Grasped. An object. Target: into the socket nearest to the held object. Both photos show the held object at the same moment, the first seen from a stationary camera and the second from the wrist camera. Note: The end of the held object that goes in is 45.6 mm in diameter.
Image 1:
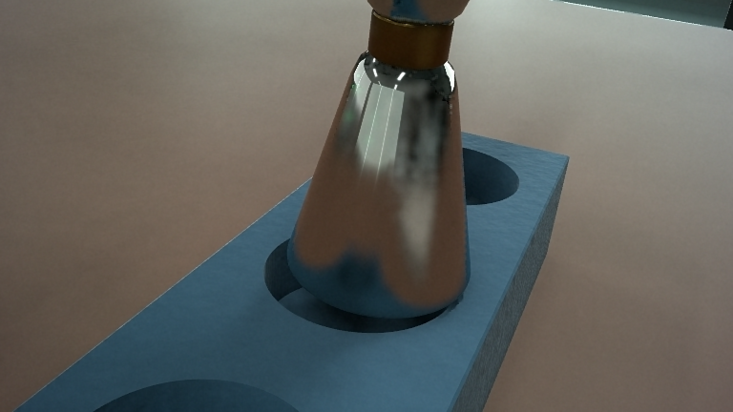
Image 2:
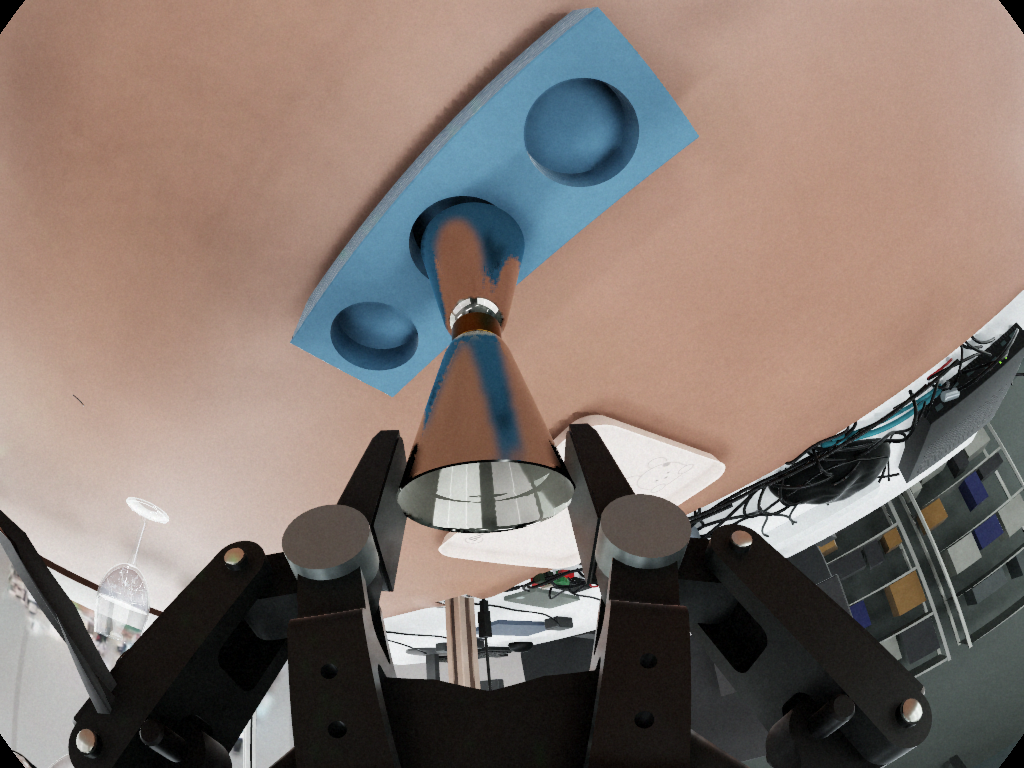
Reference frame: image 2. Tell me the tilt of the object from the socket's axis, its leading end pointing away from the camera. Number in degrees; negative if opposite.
-4

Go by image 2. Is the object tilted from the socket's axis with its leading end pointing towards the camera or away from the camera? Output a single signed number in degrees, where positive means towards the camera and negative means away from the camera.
4
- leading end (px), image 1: (379, 258)
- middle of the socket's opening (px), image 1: (360, 273)
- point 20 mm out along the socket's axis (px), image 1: (367, 201)
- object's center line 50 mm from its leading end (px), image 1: (406, 66)
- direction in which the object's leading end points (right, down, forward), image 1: [-0.11, 0.85, 0.51]
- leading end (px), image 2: (472, 248)
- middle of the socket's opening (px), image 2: (462, 245)
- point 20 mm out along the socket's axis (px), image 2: (462, 268)
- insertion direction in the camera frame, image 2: [-0.10, -0.73, 0.68]
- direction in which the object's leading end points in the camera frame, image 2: [-0.09, -0.77, 0.63]
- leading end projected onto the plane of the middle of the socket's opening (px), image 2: (472, 244)
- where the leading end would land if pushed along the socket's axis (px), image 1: (377, 270)
